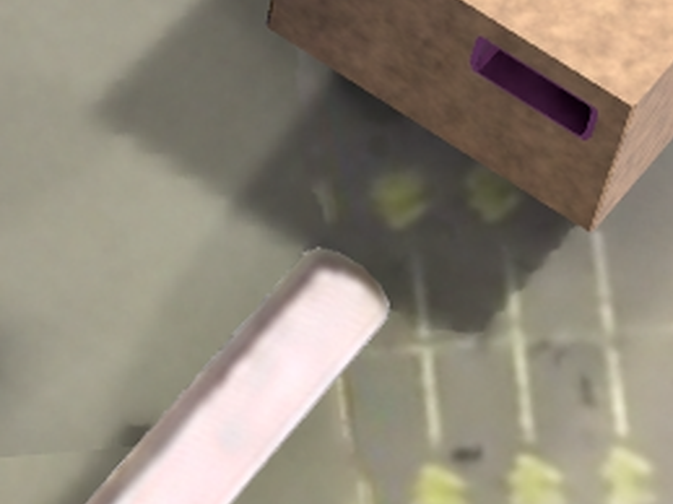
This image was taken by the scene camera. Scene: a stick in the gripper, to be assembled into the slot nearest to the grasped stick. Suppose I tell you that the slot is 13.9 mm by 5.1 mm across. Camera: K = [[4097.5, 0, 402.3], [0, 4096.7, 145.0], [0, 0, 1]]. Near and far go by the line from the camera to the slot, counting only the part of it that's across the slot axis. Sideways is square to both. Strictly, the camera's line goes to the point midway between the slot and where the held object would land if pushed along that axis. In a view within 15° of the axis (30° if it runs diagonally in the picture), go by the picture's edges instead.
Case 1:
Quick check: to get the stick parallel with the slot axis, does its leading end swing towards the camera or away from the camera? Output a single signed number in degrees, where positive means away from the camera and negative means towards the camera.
+2

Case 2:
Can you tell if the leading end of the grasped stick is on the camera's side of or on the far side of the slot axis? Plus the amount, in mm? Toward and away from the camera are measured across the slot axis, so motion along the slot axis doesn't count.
10 mm to the far side

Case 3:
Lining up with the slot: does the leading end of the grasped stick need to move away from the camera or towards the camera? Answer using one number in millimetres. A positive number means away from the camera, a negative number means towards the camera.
-10

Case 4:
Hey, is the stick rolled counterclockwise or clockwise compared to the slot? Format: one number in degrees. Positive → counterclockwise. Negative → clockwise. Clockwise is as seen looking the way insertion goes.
-10
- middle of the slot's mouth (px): (533, 88)
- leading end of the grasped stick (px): (360, 269)
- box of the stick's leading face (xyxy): [322, 238, 397, 299]
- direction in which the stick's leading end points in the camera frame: [0.55, -0.63, 0.55]

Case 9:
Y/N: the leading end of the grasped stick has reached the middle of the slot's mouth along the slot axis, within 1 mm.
no
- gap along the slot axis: 25 mm
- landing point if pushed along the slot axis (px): (489, 125)
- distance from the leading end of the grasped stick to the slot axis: 10 mm
